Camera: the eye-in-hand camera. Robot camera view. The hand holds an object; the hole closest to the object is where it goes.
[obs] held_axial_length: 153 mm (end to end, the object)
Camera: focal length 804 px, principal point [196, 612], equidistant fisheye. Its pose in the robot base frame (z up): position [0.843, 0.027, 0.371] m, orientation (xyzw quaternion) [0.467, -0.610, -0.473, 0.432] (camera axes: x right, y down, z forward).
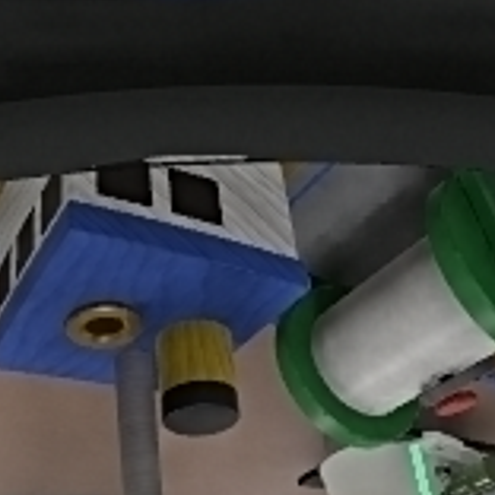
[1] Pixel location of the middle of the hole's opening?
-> [104, 329]

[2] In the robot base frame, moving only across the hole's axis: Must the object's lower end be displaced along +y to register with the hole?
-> yes

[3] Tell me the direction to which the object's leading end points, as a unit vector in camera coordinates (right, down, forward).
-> [-0.09, -0.99, 0.08]

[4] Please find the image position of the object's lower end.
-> [132, 349]

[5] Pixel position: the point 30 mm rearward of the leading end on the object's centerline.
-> [142, 486]

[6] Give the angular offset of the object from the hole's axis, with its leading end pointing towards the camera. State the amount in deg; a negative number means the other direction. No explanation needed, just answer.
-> +6

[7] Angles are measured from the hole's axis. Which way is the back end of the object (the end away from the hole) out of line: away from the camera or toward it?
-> Away from the camera

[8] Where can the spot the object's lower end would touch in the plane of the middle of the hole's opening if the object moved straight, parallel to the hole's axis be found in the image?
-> [130, 328]

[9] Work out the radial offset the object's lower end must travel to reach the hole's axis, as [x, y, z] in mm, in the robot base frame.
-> [1.6, 5.4, 0.0]

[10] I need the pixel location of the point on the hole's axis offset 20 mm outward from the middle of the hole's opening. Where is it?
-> [108, 413]

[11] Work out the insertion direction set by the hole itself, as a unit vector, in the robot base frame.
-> [0.00, 0.00, -1.00]

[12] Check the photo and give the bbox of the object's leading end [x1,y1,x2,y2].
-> [114, 342, 149, 356]

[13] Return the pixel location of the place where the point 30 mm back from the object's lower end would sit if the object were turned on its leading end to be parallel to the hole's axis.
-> [140, 481]

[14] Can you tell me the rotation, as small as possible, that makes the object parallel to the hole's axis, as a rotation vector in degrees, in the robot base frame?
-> [1, 6, 0]

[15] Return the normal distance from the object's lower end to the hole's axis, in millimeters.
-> 6 mm
